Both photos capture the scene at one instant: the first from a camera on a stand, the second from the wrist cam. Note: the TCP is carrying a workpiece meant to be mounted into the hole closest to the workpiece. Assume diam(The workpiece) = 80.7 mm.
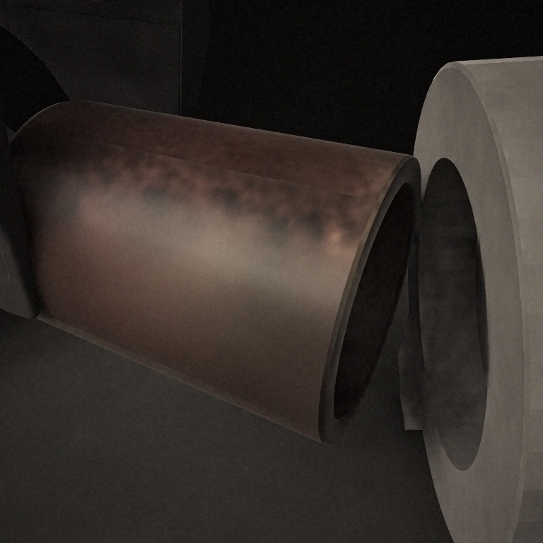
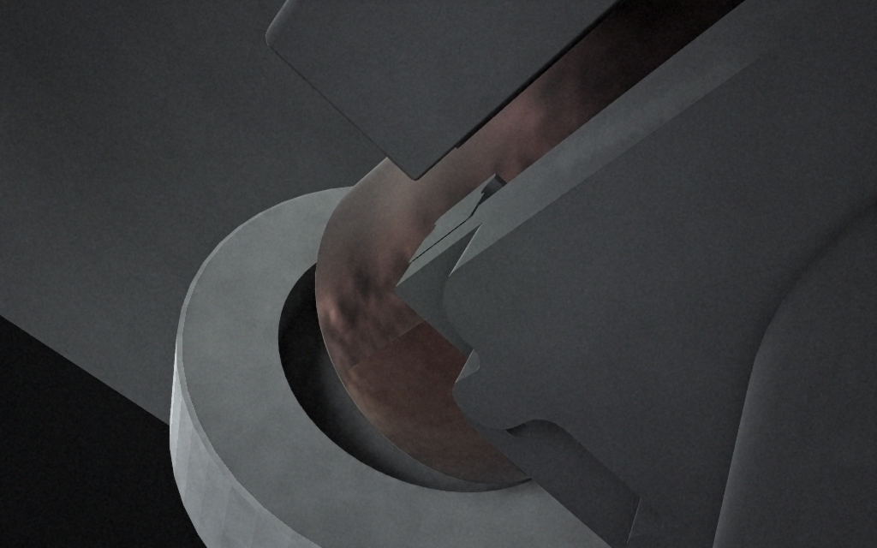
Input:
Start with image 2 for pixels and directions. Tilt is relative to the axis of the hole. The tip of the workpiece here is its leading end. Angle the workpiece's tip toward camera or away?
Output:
toward

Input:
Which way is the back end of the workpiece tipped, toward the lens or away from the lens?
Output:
Toward the lens

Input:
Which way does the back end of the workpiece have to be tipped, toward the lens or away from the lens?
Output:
Away from the lens

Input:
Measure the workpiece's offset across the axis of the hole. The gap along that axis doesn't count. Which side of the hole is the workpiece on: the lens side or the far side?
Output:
the lens side

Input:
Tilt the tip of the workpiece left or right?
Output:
Right

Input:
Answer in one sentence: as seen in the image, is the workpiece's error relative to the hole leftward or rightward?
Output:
Its error is rightward.

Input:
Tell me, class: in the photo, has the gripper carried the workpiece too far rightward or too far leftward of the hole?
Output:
It has carried it too far rightward.

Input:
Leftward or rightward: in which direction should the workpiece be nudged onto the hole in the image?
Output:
Leftward
